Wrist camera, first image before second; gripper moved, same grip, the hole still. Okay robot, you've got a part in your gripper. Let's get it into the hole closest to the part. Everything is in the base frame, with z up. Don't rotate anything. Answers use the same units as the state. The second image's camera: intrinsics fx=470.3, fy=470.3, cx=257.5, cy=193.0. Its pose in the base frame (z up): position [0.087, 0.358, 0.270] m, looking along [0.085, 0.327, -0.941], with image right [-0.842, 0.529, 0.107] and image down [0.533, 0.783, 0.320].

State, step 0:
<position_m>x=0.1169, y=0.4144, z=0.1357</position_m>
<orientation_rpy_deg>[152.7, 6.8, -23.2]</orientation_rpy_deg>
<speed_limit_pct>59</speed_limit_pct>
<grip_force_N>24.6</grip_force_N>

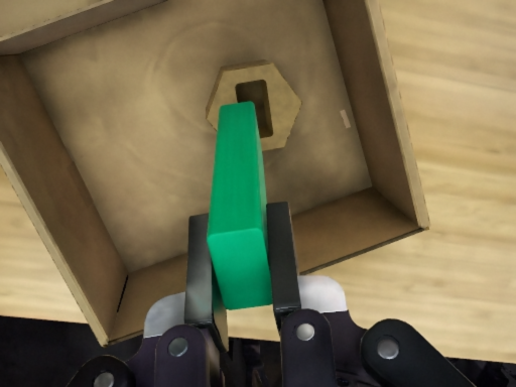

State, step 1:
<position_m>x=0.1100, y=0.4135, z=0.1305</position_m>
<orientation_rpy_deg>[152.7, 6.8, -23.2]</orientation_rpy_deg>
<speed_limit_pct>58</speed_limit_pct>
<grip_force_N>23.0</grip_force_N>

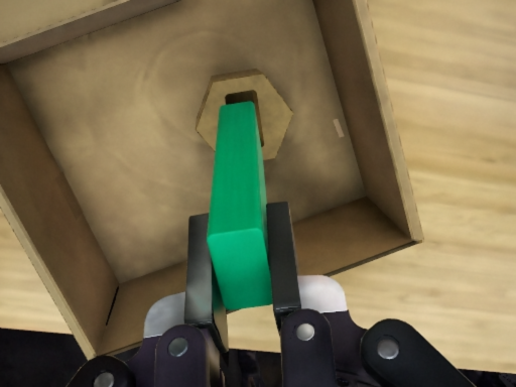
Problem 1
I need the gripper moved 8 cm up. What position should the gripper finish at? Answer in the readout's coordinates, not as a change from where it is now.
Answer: x=0.1100, y=0.4135, z=0.2105
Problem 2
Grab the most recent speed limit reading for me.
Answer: 58%
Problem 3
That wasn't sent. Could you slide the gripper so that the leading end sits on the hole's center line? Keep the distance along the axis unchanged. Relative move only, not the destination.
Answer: x=-0.0033, y=0.0021, z=0.0000
